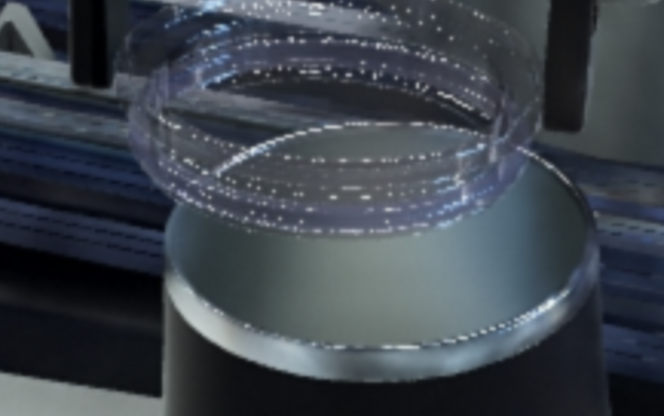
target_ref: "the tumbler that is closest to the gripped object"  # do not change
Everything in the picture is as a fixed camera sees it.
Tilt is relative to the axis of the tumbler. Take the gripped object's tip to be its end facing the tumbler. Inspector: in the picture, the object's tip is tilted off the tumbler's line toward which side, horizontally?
Left
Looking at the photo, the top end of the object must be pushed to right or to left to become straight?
left
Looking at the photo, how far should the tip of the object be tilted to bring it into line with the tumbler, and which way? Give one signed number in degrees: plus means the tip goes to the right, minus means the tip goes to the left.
5°
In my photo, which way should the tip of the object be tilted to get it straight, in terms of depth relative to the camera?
Away from the camera
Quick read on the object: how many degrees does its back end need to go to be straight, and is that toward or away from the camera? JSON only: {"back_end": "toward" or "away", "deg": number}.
{"back_end": "toward", "deg": 5}
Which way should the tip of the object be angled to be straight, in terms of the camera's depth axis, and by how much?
Away from the camera, 5°
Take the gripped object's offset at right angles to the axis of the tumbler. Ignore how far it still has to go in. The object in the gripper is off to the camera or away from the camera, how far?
Away from the camera, 5 mm.
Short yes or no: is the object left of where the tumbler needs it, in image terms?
Yes
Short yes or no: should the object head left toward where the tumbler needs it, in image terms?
No
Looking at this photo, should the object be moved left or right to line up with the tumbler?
It should be moved right.
